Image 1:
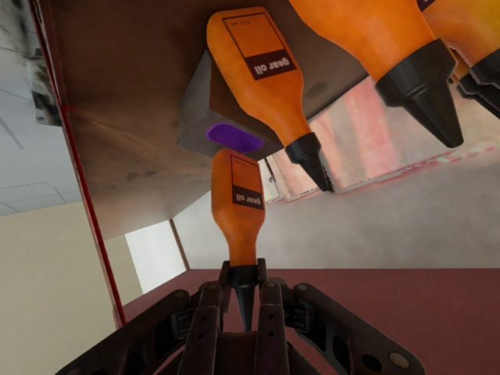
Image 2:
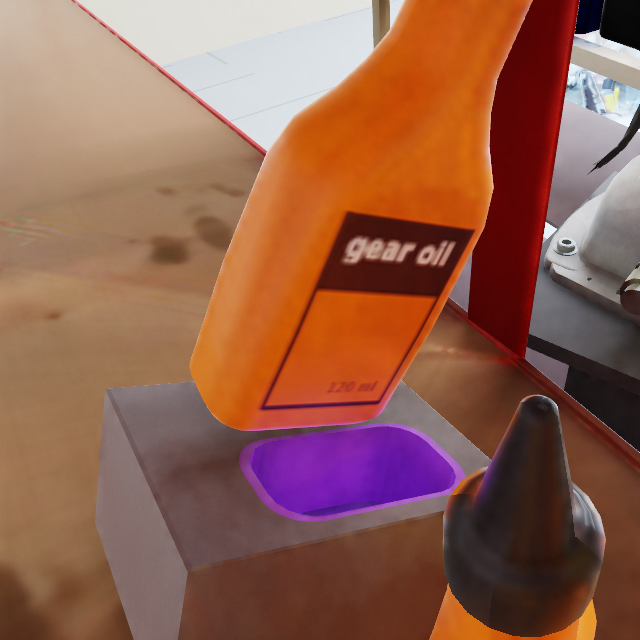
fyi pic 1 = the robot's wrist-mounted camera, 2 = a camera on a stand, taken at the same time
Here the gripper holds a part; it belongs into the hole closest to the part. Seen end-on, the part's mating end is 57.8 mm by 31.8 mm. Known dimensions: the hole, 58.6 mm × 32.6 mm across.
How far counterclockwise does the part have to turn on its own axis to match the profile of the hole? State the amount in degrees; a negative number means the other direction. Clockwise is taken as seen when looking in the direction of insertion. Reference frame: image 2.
-2
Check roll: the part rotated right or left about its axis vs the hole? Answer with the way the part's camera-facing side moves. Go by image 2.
right
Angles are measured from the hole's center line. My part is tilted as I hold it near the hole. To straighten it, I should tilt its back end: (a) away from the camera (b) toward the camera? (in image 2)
a
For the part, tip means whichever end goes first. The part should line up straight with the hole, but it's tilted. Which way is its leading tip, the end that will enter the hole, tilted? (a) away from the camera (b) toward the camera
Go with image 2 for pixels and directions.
a
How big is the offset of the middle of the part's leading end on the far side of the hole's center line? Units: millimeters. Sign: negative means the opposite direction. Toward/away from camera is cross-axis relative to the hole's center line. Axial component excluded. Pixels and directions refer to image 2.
7.4
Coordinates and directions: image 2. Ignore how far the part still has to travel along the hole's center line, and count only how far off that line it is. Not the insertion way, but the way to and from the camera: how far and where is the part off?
7.4 mm too far from the camera
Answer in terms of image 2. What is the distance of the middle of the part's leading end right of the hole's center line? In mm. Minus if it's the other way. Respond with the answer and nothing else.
-23.3
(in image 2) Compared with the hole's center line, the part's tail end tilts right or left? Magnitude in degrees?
12 degrees right
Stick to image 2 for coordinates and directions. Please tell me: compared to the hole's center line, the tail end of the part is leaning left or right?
right
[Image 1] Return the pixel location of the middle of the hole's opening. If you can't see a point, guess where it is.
[236, 139]
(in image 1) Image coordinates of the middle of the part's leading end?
[236, 160]
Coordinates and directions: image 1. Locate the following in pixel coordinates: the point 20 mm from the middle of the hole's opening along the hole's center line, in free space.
[236, 156]
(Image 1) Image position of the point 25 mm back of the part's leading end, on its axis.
[237, 178]
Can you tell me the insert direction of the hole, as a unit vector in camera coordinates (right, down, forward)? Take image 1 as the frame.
[-0.02, -0.96, 0.29]
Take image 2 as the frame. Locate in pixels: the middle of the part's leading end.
[286, 394]
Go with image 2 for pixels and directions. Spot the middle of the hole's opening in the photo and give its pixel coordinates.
[355, 466]
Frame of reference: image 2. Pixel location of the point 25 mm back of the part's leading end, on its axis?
[318, 324]
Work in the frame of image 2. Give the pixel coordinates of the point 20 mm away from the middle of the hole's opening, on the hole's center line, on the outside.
[371, 404]
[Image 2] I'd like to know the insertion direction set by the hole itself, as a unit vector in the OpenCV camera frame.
[-0.19, 0.90, 0.39]
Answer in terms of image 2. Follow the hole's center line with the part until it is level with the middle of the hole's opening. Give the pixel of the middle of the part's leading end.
[278, 433]
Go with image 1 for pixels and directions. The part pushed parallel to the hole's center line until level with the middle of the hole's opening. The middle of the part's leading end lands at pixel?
[236, 151]
